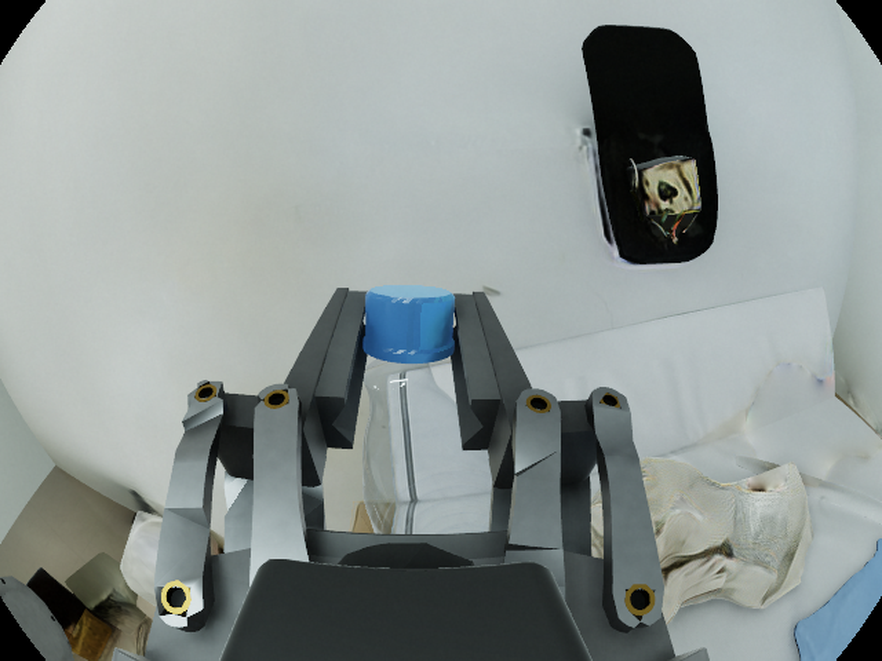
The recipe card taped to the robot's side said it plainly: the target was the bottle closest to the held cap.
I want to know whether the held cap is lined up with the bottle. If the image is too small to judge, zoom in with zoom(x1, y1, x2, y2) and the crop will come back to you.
zoom(340, 240, 530, 430)
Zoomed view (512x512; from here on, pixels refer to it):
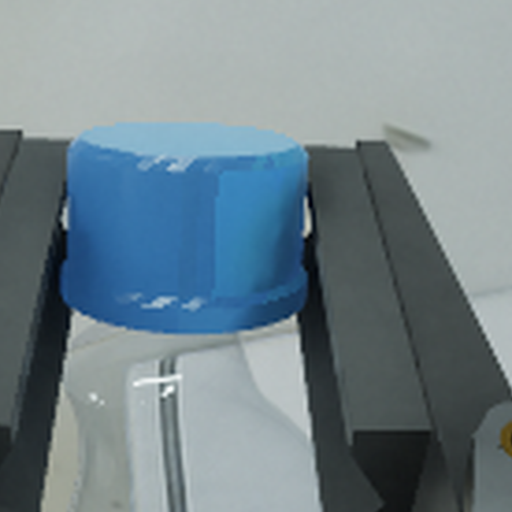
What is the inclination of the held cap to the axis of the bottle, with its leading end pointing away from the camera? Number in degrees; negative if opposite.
-8.3
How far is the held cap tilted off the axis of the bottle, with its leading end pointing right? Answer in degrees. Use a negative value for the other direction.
-16.7
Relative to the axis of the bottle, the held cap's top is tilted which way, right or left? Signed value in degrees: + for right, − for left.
16.7
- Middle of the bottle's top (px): (147, 346)
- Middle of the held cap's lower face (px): (183, 291)
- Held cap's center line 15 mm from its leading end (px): (187, 181)
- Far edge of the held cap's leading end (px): (166, 257)
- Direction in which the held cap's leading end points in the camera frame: [-0.05, 0.96, 0.26]
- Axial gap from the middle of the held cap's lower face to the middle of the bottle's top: 8 mm
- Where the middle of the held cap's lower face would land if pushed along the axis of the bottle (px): (197, 341)
